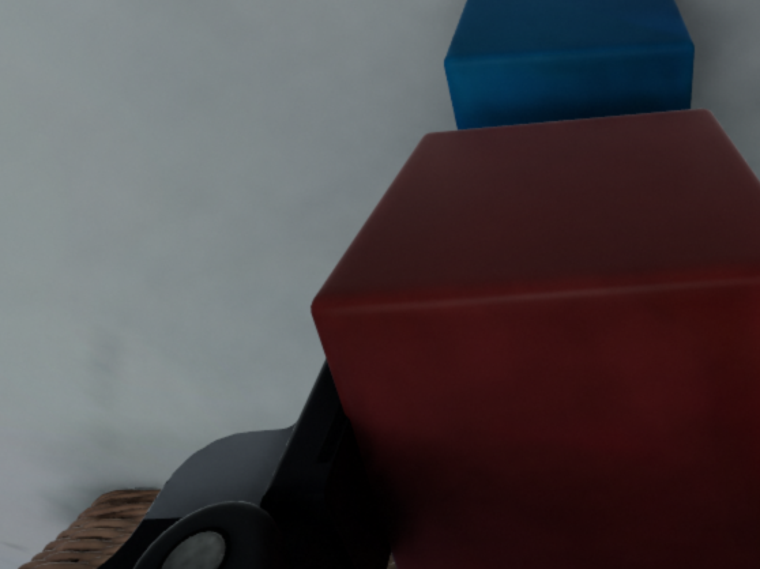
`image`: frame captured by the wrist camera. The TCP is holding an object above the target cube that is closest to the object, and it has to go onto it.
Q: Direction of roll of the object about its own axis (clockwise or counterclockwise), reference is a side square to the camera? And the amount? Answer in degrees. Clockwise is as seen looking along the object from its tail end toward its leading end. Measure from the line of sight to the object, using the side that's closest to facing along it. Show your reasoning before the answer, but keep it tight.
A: Across its leading end, its midline runs from (447, 253) to (710, 232)
Square to the camera, that would run from (446, 244) to (710, 241)
So it's rolled about 4° counterclockwise
So: counterclockwise, 4°

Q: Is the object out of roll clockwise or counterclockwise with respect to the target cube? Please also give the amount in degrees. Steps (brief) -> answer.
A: Across its leading end, its midline runs from (447, 253) to (710, 232)
Matched to the target cube, that would run from (447, 249) to (710, 235)
So it's rolled about 2° counterclockwise
So: counterclockwise, 2°

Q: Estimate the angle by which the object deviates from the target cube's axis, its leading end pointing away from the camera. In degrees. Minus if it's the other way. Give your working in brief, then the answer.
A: Leading end at (577, 242)
30 mm back along its center line: (579, 352)
If it were straight, that would be at (581, 384)
The difference has a component of 27.5 px toward the camera
At about 4.22 px/mm, that's 27.5 / 4.22 = 6.5 mm
Its tail end leans asin(6.5 / 30) = 13° that way, so its leading end points away from the camera
So: 13

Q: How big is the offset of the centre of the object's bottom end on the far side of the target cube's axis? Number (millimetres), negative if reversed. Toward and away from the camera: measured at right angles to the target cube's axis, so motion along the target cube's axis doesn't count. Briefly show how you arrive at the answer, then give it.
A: Leading end at (577, 242), target cube at (575, 156)
Gap along the axis ≈ 24.9 mm
Pushed straight on, it lands at (575, 165)
Its miss has a component of 8.6 px away from the camera
Scale that way ≈ 3.7 px/mm
Offset = 8.6 / 3.7 = 2.3 mm
So: 2.3

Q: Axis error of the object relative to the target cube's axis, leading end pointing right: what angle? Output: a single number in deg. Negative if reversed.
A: 0

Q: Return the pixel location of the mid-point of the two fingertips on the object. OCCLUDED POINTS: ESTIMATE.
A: (577, 286)

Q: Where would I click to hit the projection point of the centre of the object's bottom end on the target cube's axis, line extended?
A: (577, 233)

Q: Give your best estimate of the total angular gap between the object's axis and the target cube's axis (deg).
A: 13°
